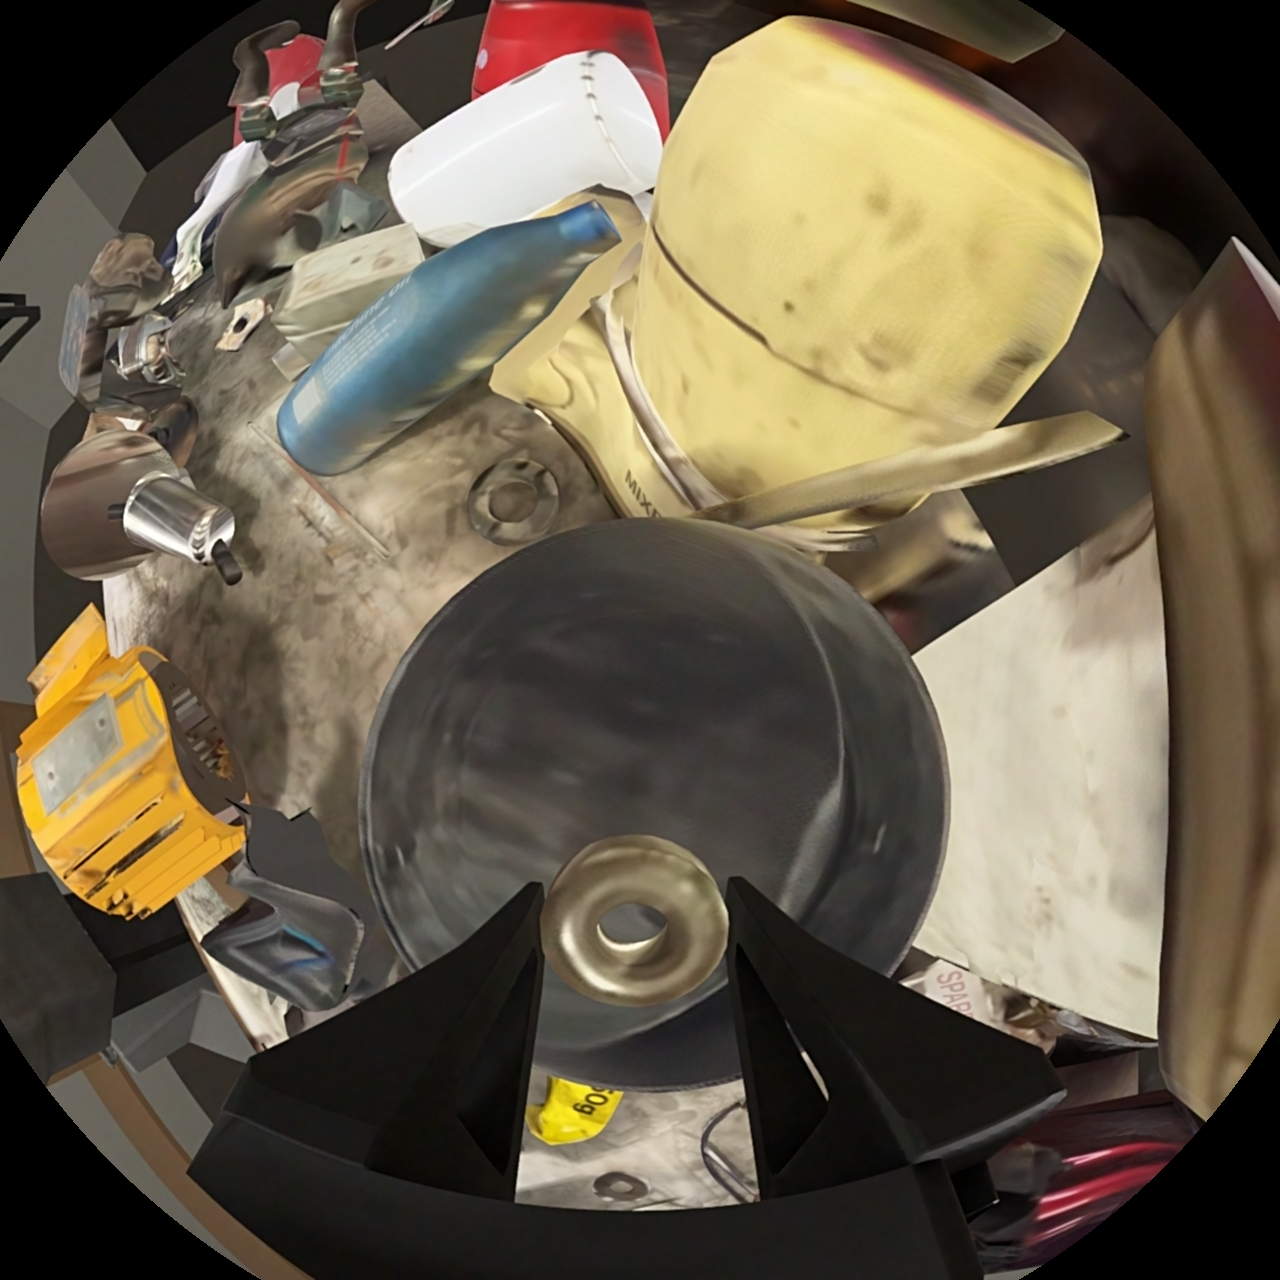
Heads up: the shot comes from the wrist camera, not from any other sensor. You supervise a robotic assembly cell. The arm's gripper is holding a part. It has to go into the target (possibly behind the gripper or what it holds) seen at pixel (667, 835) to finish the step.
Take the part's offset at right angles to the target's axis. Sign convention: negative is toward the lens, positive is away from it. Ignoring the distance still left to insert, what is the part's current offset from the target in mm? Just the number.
16.0
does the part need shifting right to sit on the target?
yes
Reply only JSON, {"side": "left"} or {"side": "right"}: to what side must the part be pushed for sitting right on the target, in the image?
{"side": "right"}
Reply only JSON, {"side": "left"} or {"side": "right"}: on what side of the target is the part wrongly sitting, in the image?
{"side": "left"}
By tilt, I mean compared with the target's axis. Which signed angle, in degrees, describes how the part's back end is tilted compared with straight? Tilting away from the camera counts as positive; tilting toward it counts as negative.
+7.1°
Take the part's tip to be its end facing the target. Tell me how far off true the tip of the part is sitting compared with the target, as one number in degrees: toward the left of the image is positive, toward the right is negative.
-2.2°
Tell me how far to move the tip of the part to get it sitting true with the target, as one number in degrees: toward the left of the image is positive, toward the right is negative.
2.2°
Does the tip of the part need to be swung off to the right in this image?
No.
